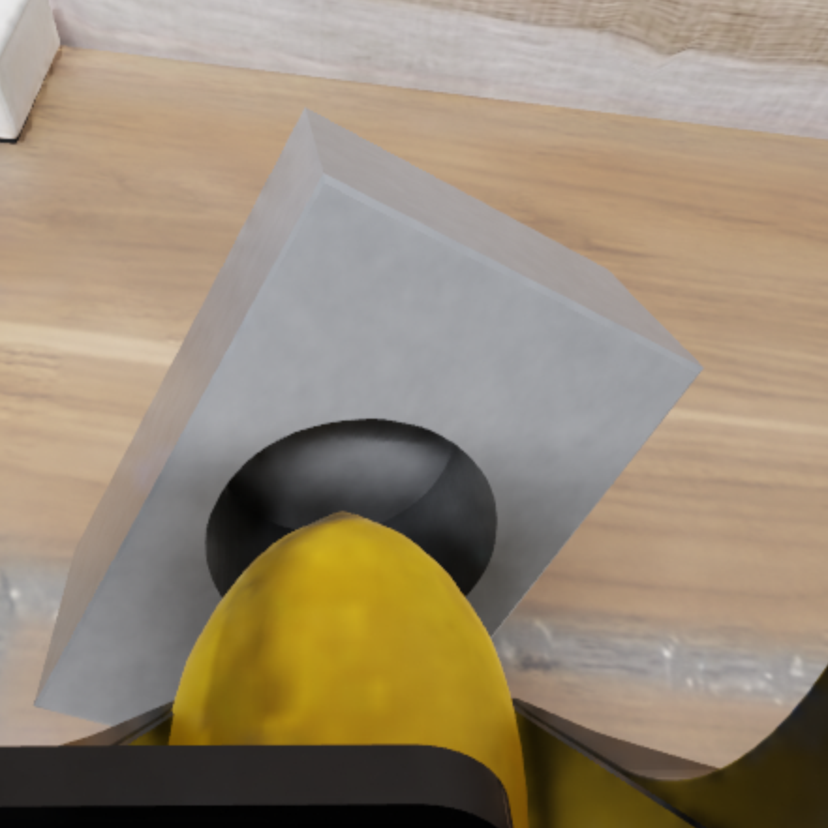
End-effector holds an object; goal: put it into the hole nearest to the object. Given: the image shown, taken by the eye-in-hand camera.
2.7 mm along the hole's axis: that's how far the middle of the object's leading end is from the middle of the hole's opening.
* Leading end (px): (342, 513)
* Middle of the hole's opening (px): (354, 542)
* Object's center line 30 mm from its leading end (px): (342, 665)
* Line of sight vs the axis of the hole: 40.9°
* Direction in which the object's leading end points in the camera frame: [-0.02, -0.76, 0.64]
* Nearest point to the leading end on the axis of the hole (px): (355, 551)
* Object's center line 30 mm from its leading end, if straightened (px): (360, 626)
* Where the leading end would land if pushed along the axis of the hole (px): (341, 505)
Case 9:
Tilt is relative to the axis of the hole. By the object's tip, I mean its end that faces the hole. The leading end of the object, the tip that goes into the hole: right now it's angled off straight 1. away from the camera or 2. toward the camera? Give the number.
2
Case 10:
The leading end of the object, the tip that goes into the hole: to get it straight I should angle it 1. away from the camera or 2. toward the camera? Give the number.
1
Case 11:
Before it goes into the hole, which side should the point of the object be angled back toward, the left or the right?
It should be angled back toward the left.
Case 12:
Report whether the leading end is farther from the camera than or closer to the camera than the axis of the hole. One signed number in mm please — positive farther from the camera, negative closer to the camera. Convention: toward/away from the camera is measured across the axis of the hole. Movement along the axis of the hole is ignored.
-10
